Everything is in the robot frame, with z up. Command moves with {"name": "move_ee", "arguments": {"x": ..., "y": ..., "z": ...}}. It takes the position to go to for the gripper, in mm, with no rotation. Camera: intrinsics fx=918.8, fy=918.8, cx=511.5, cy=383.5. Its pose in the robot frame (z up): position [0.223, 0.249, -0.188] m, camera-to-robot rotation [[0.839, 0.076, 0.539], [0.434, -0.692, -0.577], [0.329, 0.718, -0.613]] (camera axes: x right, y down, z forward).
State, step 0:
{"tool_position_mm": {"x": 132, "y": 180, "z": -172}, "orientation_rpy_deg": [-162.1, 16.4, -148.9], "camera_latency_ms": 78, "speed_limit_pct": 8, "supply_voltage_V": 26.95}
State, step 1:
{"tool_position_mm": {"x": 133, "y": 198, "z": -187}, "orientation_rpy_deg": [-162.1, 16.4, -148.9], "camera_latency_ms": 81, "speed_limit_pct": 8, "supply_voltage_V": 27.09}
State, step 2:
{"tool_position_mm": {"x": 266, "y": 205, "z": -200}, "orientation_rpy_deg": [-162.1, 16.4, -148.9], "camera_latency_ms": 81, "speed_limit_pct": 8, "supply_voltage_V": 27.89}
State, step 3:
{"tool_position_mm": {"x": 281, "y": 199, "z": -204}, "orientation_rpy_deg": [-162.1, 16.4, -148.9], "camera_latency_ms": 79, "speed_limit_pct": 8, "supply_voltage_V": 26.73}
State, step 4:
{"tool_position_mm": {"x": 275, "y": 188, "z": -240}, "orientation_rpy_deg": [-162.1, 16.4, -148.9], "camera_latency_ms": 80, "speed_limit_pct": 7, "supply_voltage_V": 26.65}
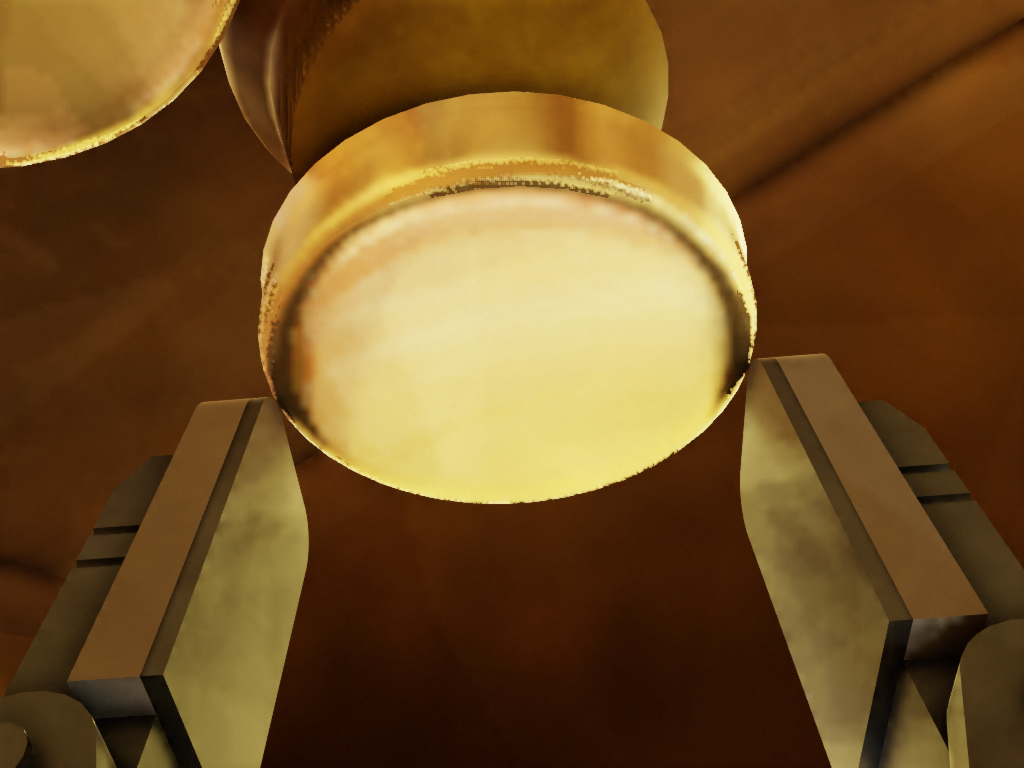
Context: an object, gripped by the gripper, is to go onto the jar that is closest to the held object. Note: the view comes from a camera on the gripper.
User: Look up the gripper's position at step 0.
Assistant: {"x": 132, "y": 180, "z": -172}

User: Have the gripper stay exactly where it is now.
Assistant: {"name": "move_ee", "arguments": {"x": 275, "y": 188, "z": -240}}

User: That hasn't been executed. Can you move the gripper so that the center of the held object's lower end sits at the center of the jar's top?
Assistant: {"name": "move_ee", "arguments": {"x": 273, "y": 198, "z": -255}}
